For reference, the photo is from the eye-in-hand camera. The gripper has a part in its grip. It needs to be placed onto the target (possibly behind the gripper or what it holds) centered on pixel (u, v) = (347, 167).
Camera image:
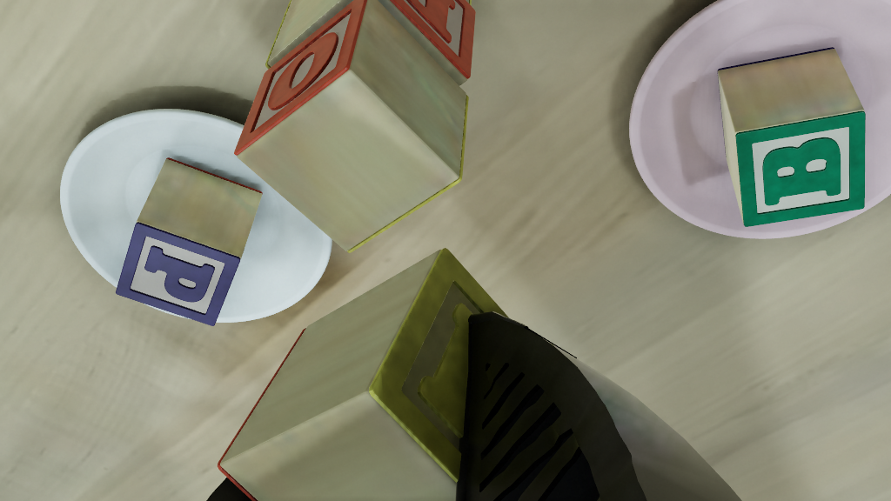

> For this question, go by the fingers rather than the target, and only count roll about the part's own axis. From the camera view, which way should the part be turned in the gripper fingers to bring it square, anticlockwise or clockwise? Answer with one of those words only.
clockwise
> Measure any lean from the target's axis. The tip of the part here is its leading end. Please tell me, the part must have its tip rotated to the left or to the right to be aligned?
To the left.
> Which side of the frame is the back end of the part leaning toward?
Left
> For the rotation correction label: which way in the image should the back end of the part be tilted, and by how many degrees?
Right, 14°
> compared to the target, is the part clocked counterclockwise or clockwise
counterclockwise
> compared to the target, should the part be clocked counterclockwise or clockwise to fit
clockwise
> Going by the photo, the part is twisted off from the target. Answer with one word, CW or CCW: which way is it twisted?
CCW
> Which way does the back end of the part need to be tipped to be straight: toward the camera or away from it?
The back end needs to be tipped away from the camera.
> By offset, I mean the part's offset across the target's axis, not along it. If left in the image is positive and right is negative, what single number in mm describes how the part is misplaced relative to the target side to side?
-18.9 mm
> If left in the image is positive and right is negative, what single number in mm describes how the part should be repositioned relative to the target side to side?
+18.9 mm
